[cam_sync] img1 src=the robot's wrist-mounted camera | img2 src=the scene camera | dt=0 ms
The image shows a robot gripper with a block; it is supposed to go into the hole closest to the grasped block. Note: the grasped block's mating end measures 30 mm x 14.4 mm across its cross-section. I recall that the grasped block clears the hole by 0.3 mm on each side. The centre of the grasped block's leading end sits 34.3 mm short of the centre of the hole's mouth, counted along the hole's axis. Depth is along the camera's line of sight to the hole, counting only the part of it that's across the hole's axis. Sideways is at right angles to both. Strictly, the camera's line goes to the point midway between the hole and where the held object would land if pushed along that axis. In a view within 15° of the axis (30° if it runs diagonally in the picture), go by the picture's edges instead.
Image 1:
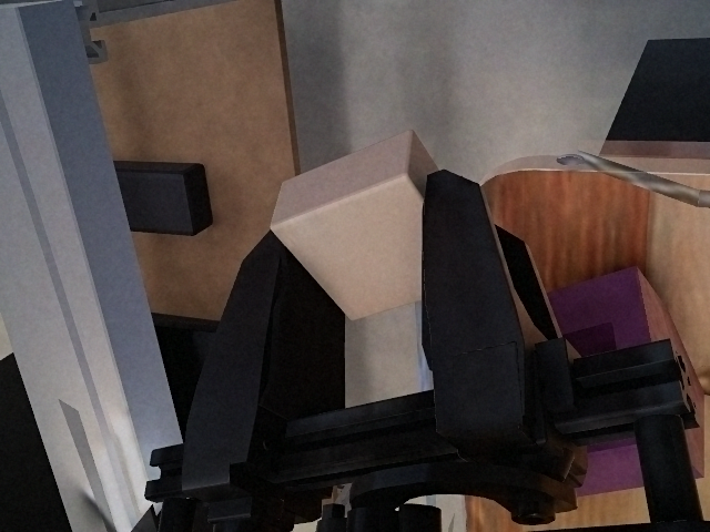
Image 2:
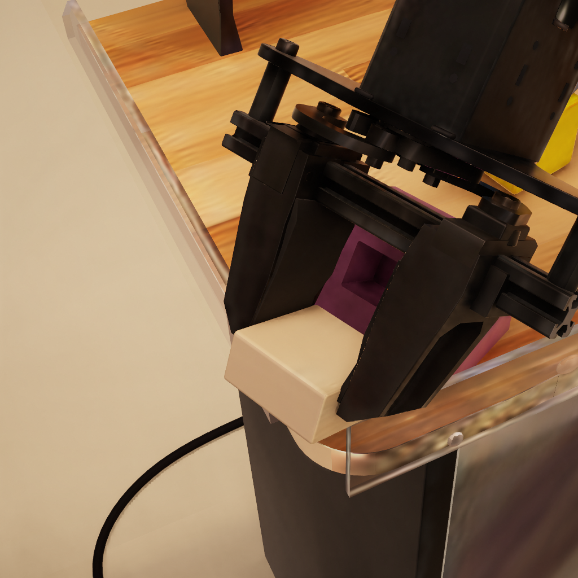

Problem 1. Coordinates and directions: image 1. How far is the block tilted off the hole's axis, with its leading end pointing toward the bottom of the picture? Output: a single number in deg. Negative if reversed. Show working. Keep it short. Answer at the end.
Leading end at (416, 279)
30 mm back along its center line: (339, 180)
If it were straight, that would be at (329, 201)
The difference has a component of 22.0 px toward the top of the picture
At about 5.4 px/mm, that's 22.0 / 5.4 = 4.1 mm
Its back end leans asin(4.1 / 30) = 8° that way, so its leading end points toward the bottom of the picture
Answer: 8
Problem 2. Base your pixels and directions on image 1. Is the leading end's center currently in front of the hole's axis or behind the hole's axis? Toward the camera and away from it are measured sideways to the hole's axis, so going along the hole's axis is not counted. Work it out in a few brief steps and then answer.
Image 1: leading end at (416, 279), hole at (549, 368)
Image 2: leading end at (353, 354), hole at (390, 287)
Let g be the gap along the axis, d the offset away from image 1's camera, and s the offset downward in image 1
s ≈ 5.6 mm
In image 1 it looks 31.7 mm out along the axis: 0.56 g + 0.83 d - 0.02 s = 31.7
In image 2 it looks 15.2 mm across the axis (down is positive): 1.0 d - 0.01 s = 15.2
Solving: g = 34.2 mm, d = 15.3 mm
Answer: Behind
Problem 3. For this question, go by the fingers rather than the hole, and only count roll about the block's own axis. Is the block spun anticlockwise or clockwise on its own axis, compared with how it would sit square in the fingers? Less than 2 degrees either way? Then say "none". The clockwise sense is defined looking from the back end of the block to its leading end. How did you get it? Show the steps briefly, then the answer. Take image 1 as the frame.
Across its leading end, its midline runs from (355, 298) to (482, 259)
Square in the fingers, that would run from (355, 297) to (482, 260)
So it's rolled about 1° anticlockwise
Answer: none
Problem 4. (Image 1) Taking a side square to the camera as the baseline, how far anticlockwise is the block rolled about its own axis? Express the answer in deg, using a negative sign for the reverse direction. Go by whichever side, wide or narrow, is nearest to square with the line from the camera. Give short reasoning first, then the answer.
Across its leading end, its midline runs from (355, 298) to (482, 259)
Square to the camera, that would run from (359, 322) to (473, 235)
So it's rolled about 30° clockwise
Answer: -30
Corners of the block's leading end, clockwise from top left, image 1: (359, 274), (482, 234), (481, 285), (351, 323)
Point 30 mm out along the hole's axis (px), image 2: (333, 297)
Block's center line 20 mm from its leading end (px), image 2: (301, 374)
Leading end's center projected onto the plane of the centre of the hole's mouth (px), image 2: (417, 336)
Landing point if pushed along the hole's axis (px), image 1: (492, 348)
